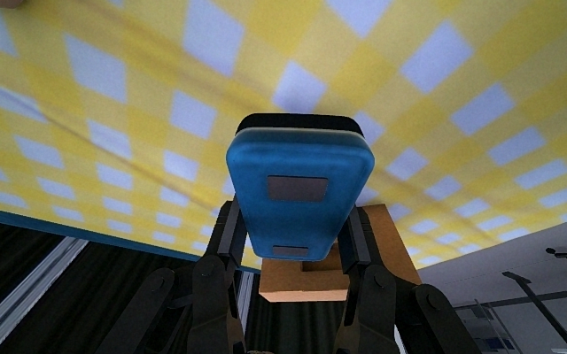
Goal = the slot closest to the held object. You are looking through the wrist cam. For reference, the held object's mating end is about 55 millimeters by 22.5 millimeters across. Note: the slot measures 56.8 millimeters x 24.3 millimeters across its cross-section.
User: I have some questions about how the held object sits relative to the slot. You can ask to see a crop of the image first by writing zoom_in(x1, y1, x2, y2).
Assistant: zoom_in(180, 84, 450, 354)
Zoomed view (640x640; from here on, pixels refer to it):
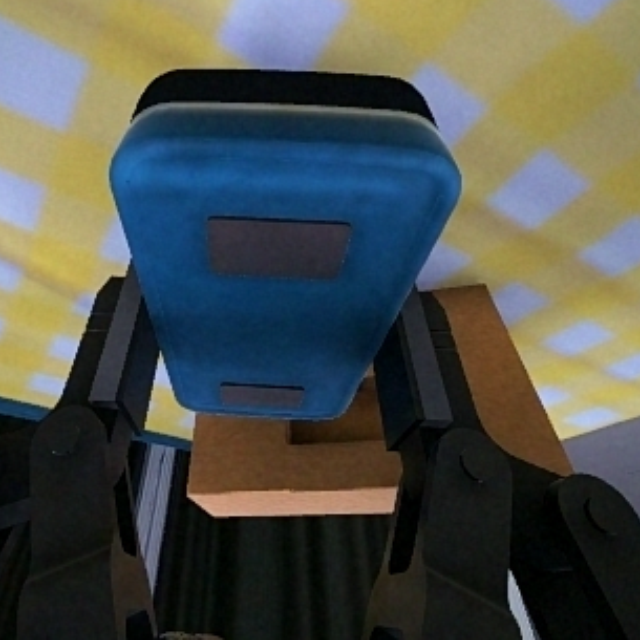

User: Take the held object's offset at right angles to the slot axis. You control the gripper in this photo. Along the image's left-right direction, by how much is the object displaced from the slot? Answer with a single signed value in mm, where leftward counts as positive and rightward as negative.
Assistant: +31 mm

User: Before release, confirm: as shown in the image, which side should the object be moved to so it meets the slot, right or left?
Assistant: Right

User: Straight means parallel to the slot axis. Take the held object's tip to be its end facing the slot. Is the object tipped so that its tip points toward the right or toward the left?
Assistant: Its tip points toward the left.

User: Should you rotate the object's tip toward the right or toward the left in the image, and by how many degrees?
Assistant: Toward the right, 13°

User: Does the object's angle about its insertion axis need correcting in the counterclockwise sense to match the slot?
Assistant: Yes.

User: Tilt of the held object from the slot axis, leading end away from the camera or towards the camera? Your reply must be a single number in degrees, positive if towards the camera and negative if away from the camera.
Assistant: -6
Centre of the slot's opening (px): [356, 408]
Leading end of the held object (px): [260, 385]
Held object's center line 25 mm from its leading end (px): [263, 353]
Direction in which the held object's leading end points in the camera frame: [-0.01, 0.68, 0.73]
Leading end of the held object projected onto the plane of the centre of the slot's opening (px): [275, 416]
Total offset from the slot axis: 32 mm
